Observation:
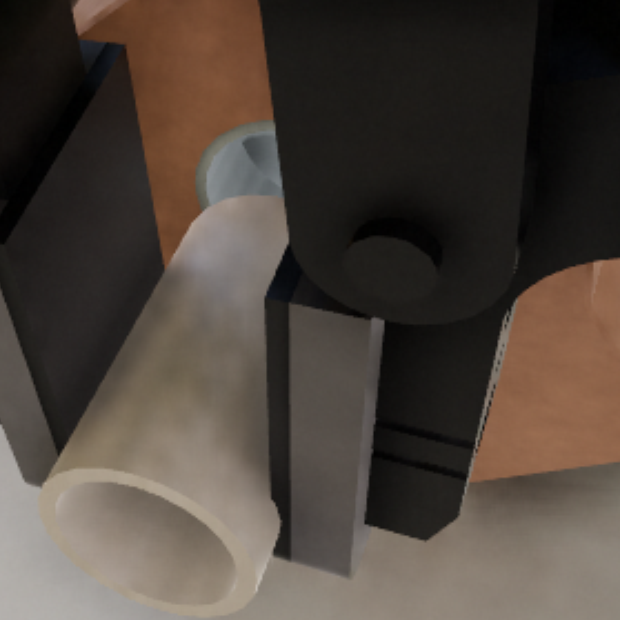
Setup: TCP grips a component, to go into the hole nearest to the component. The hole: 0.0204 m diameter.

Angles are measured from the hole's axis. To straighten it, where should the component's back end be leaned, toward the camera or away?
It should be leaned away from the camera.
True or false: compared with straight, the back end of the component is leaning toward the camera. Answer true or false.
true
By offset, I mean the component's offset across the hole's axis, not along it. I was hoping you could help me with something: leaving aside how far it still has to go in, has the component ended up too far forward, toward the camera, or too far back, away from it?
forward
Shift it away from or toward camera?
Away
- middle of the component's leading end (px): (275, 273)
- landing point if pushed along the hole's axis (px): (321, 171)
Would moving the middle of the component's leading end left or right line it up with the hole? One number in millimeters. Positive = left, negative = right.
1.0
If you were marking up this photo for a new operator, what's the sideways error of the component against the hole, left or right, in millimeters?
Right, 1.0 mm
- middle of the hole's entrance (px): (295, 204)
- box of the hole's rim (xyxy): [205, 129, 391, 271]
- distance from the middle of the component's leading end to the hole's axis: 6.0 mm
